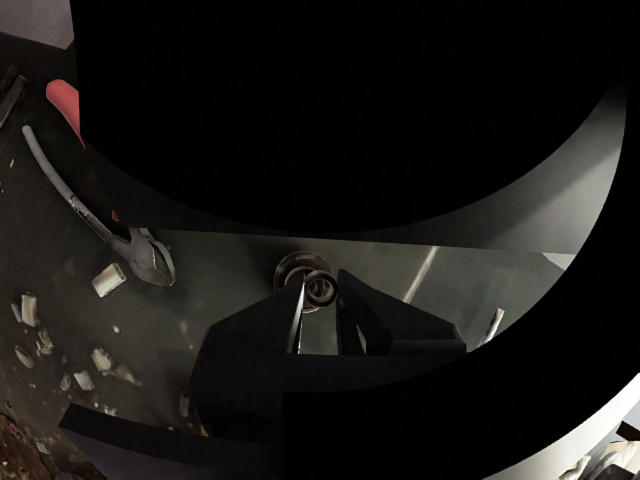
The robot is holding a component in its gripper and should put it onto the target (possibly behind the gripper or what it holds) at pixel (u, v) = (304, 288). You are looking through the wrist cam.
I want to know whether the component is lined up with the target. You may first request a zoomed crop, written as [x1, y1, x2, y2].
[260, 230, 380, 350]
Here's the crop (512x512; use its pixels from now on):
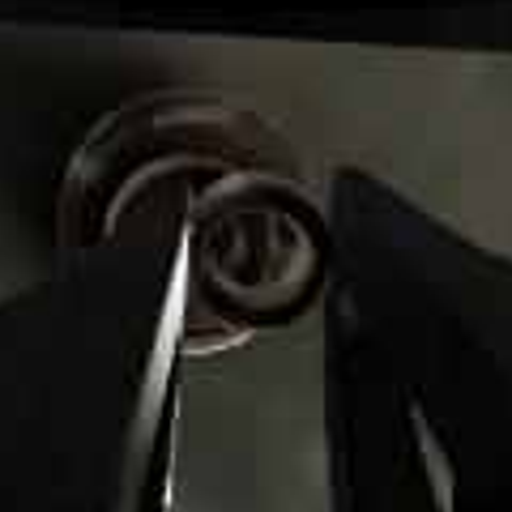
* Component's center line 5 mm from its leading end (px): [256, 251]
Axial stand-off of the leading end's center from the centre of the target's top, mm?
Can't tell exactly from nearly end-on: probably 0 to 12 mm. A look from the side would settle it.
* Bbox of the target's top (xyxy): [105, 164, 277, 331]
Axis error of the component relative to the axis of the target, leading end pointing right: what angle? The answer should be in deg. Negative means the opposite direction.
3
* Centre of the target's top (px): [191, 248]
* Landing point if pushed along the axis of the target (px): [251, 238]
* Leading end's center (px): [253, 242]
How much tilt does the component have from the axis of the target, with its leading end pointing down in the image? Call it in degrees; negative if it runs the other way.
1
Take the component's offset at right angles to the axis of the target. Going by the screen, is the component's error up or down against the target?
The error is up on the screen.
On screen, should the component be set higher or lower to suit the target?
lower
